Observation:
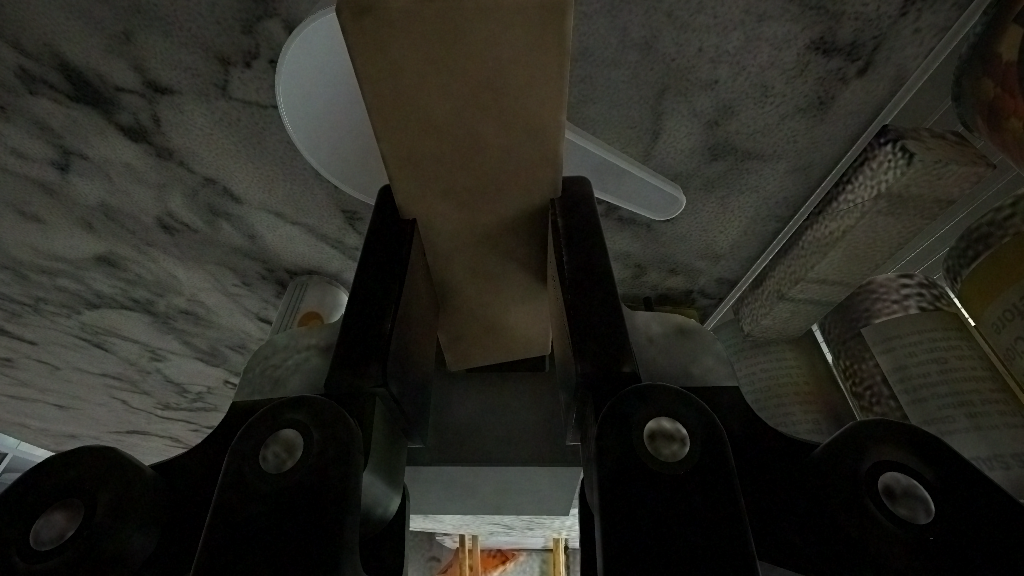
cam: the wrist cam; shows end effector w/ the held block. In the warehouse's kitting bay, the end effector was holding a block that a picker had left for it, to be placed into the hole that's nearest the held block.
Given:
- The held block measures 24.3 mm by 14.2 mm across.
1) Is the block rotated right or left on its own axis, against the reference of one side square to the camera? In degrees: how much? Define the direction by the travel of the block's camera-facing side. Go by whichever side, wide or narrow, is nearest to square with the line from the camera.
Right, 3°
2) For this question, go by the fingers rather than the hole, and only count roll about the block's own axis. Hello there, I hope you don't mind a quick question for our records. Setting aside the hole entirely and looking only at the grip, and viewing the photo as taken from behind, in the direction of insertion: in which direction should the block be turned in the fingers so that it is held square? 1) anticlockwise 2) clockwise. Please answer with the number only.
2
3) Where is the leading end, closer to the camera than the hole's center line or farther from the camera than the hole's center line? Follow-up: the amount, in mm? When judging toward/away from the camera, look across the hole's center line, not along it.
Closer, 1.6 mm
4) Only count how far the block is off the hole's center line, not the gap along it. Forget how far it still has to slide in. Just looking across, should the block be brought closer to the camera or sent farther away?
farther away
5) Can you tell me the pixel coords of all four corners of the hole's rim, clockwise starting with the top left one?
(451, 320), (546, 319), (549, 372), (445, 372)
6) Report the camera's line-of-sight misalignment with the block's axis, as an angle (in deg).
32°
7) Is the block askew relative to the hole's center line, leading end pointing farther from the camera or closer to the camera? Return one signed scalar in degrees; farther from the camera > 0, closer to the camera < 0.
-1
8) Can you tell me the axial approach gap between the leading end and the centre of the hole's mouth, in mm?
5.7 mm
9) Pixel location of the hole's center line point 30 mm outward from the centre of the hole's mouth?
(486, 270)
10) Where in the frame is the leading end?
(496, 338)
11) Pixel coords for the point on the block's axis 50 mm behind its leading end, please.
(475, 166)
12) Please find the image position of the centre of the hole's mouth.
(498, 345)
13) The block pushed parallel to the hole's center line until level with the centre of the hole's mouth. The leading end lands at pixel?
(497, 350)
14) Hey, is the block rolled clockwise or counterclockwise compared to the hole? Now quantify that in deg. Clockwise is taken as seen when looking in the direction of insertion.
Counterclockwise, 11°
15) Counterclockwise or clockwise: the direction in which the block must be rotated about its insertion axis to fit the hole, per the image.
clockwise
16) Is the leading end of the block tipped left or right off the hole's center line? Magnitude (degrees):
Left, 1°
